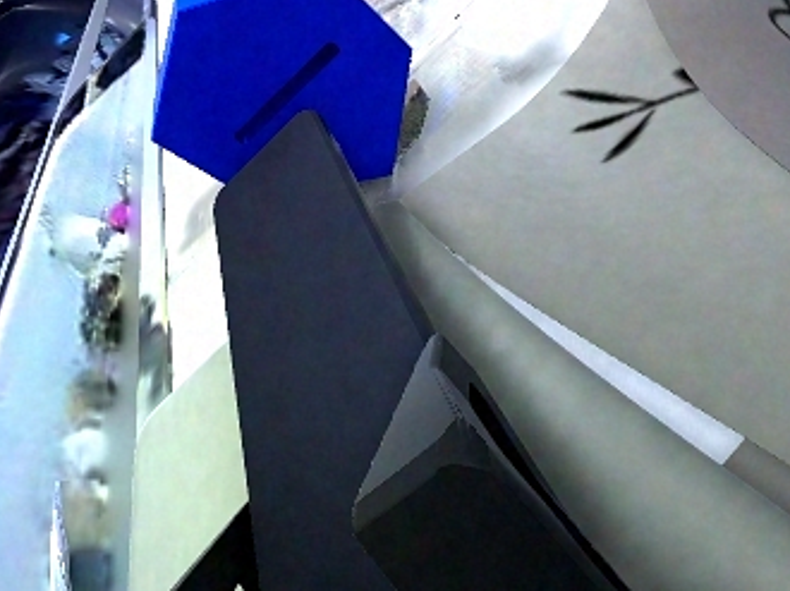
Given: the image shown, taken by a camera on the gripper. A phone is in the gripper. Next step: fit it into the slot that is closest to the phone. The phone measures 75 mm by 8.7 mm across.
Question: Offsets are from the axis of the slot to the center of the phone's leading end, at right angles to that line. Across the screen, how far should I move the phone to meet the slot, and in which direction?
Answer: 21.6 mm to the right
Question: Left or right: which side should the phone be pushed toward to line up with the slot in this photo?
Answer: right
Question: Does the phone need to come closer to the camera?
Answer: Yes.
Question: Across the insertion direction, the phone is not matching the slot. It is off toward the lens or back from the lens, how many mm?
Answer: Back from the lens, 16.5 mm.
